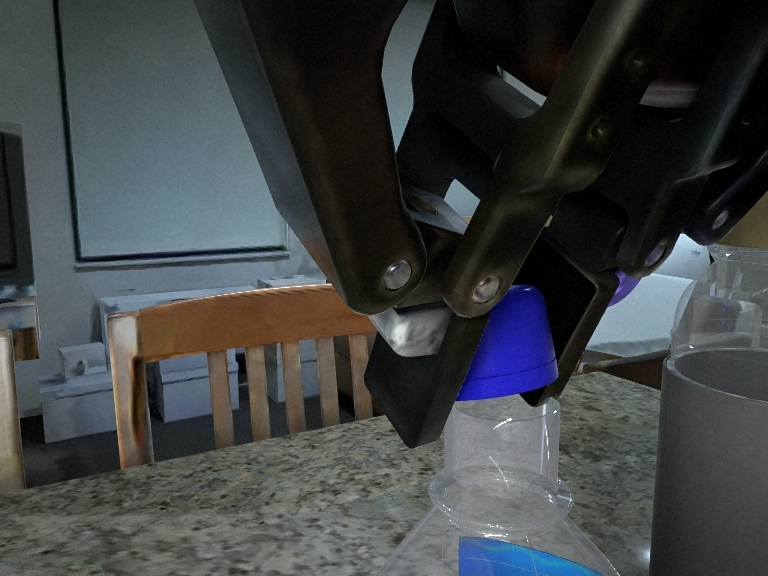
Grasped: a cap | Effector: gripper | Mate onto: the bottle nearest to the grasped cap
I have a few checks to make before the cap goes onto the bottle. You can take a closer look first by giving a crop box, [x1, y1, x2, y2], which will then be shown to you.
[330, 260, 580, 510]
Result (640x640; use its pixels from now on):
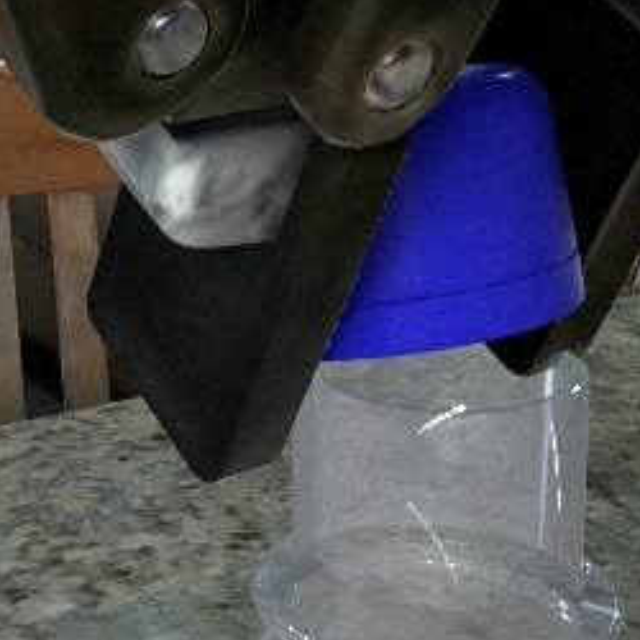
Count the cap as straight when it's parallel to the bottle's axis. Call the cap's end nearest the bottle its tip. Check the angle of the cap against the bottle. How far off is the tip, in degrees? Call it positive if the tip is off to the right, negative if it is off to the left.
+10°
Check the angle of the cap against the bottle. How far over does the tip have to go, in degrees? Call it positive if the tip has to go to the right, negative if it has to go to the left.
-10°
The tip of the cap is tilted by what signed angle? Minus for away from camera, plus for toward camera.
+6°
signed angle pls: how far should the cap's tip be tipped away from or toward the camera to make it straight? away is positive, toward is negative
+6°
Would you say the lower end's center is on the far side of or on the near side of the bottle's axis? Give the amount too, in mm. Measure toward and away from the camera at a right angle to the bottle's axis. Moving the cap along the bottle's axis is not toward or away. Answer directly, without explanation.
near side, 4 mm
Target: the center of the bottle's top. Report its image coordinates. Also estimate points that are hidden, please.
[439, 364]
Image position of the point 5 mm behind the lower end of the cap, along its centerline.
[394, 259]
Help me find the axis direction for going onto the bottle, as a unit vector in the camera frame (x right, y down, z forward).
[0.01, 0.99, 0.16]
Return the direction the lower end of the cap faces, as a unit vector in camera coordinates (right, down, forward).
[0.16, 0.99, 0.02]
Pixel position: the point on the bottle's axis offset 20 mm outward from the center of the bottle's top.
[444, 139]
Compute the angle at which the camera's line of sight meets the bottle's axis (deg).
71 degrees
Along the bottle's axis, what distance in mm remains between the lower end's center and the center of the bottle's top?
5 mm
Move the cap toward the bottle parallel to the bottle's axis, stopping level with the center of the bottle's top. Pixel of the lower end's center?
[402, 378]
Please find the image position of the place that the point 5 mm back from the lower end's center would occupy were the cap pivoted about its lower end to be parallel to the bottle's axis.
[404, 260]
